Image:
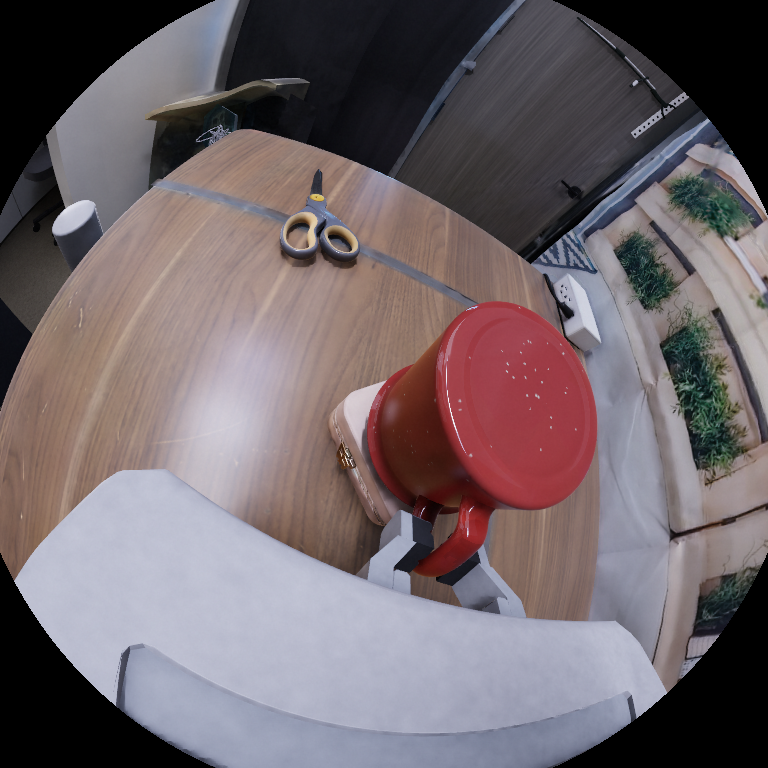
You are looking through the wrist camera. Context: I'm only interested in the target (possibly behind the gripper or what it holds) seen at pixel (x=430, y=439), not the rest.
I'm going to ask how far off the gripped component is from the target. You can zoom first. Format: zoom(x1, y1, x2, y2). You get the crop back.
zoom(240, 260, 700, 720)
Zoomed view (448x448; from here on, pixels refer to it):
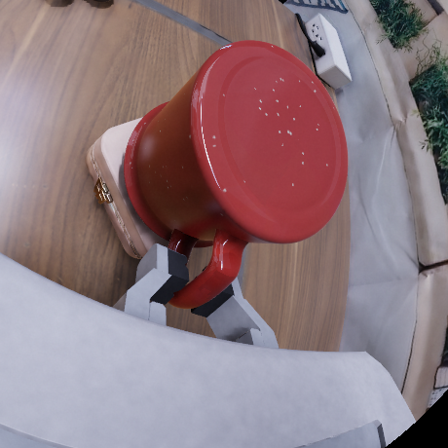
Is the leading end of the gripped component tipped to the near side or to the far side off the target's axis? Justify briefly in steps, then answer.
If it were straight, the gripped component would be seen about 38° from end-on
It's seen about 28° from end-on
Its tail end leans 38 - 28 = 10° to the near side, so its leading end points to the far side
=> Far side
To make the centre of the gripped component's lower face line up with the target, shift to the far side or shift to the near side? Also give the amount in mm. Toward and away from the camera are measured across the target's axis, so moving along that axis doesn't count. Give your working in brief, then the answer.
Leading end at [198, 170], target at [185, 174]
Gap along the axis ≈ 26.8 mm
Pushed straight on, it lands at [175, 178]
Its miss has a component of 10.7 px to the near side
Scale that way ≈ 1.19 px/mm
Offset = 10.7 / 1.19 = 9.0 mm
=> Far side, 9.0 mm
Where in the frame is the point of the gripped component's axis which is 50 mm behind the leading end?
[246, 151]
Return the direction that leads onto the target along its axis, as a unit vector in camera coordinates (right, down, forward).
[-0.42, 0.34, 0.84]
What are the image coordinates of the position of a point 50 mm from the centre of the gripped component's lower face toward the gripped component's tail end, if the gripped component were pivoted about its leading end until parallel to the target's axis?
[258, 148]
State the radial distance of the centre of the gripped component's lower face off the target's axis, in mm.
9.0 mm
